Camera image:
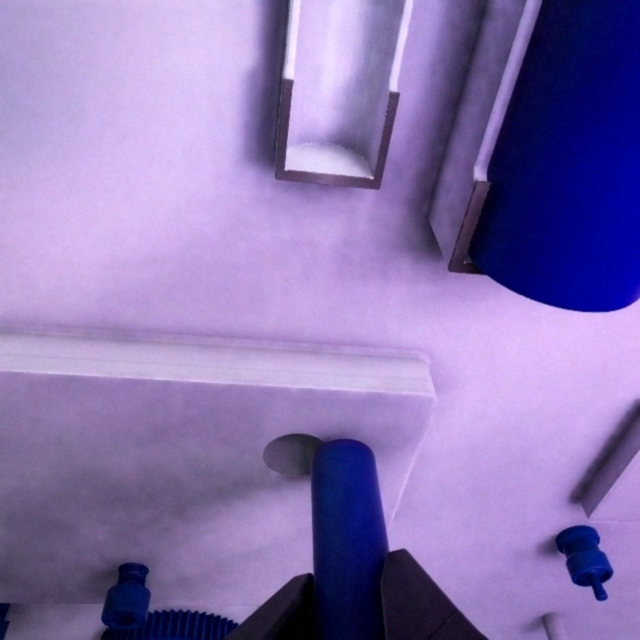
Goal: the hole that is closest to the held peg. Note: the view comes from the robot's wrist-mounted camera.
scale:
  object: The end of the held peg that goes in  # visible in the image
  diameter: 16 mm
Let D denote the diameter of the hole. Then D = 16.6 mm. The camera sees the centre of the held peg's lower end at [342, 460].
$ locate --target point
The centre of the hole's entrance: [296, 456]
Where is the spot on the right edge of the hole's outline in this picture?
[329, 454]

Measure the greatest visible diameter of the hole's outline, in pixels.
67 px

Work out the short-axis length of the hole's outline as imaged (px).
42 px

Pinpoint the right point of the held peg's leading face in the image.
[375, 458]

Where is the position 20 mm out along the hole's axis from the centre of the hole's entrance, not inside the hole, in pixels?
[298, 528]

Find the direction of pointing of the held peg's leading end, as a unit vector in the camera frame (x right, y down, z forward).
[-0.03, -0.54, 0.84]

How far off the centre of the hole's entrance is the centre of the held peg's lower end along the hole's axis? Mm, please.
3.1 mm

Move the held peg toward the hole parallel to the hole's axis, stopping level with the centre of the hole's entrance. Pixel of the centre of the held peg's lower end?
[341, 450]

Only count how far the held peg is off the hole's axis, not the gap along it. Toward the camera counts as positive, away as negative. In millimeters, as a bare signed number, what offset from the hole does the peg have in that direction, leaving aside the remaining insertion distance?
1.0

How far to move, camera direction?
1.0 mm away from the camera.

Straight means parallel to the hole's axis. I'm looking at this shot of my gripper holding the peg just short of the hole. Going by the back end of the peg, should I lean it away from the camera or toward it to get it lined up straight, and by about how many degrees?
Away from the camera, 6.1°
